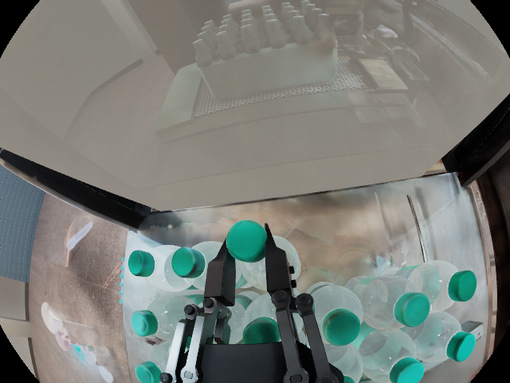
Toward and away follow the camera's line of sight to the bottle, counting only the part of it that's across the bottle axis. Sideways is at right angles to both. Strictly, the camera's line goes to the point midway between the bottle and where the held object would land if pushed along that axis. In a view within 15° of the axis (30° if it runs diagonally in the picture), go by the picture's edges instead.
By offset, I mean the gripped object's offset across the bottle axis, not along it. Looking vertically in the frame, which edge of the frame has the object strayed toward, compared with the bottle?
The top edge

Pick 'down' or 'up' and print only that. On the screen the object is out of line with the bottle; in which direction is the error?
up

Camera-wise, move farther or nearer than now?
Nearer

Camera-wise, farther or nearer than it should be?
Farther

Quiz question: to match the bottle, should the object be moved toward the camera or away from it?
Toward it
